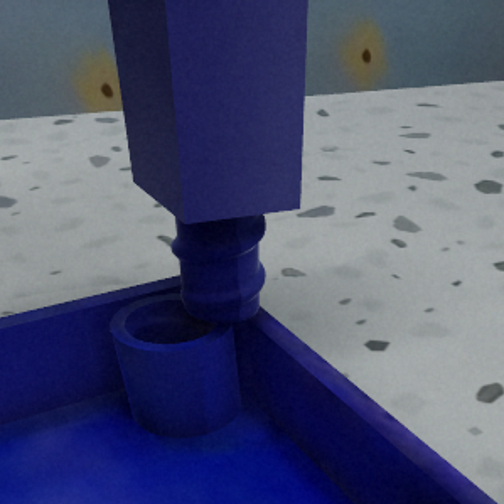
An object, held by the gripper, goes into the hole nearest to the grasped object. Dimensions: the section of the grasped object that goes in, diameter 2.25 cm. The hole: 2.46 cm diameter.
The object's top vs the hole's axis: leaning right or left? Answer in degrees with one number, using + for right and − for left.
+4
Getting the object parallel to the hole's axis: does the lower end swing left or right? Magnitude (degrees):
4° right
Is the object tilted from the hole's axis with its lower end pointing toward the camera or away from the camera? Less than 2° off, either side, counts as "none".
none
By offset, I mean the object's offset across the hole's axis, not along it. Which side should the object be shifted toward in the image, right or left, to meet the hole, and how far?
Left, 13.9 mm
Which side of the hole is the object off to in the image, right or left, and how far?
Right, 13.9 mm
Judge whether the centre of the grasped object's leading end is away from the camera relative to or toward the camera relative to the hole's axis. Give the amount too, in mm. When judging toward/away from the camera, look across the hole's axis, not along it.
2.5 mm away
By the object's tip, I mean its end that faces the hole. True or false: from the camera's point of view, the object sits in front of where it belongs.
False
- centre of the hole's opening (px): (171, 321)
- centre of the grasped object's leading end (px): (221, 306)
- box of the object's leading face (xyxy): [183, 290, 259, 324]
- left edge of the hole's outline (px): (124, 324)
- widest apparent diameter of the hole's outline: 94 px
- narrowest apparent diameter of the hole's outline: 44 px
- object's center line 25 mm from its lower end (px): (215, 197)
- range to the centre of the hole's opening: 19.3 cm
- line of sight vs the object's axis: 67°
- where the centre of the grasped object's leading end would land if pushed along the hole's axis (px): (222, 312)
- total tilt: 4°
